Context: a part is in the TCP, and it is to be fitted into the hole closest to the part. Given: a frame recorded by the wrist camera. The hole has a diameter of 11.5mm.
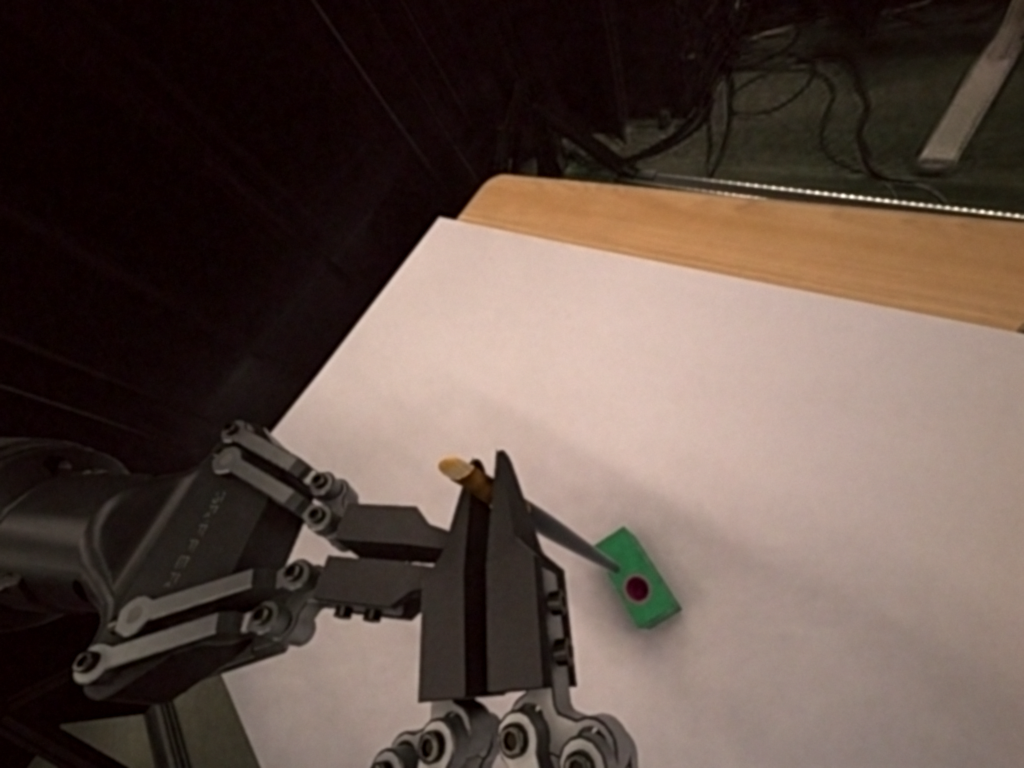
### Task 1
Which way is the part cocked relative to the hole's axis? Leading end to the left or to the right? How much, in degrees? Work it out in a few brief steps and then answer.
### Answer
Leading end at [615, 569]
50 mm back along its center line: [581, 547]
If it were straight, that would be at [586, 553]
The difference has a component of 4.4 px to the left
At about 2.3 px/mm, that's 4.4 / 2.3 = 1.9 mm
Its tail end leans asin(1.9 / 50) = 2° that way, so its leading end points to the right
Final answer: 2° right
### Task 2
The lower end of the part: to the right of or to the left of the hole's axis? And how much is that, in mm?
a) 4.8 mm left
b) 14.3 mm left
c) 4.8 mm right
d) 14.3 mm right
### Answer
a
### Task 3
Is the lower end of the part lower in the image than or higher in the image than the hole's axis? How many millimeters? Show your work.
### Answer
Leading end at [615, 569], hole at [637, 588]
Gap along the axis ≈ 23.7 mm
Pushed straight in, it lands at [626, 574]
Its miss has a component of 14.5 px toward the top of the picture
Scale that way ≈ 2.02 px/mm
Offset = 14.5 / 2.02 = 7.2 mm
Final answer: 7.2 mm higher
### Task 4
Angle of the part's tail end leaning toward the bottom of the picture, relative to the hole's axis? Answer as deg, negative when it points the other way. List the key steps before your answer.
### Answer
Leading end at [615, 569]
50 mm back along its center line: [581, 547]
If it were straight, that would be at [586, 553]
The difference has a component of 6.0 px toward the top of the picture
At about 2.51 px/mm, that's 6.0 / 2.51 = 2.4 mm
Its tail end leans asin(2.4 / 50) = 3° that way, so its leading end points toward the bottom of the picture
Final answer: -3
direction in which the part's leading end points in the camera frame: [0.46, 0.49, 0.74]
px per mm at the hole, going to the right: 1.9
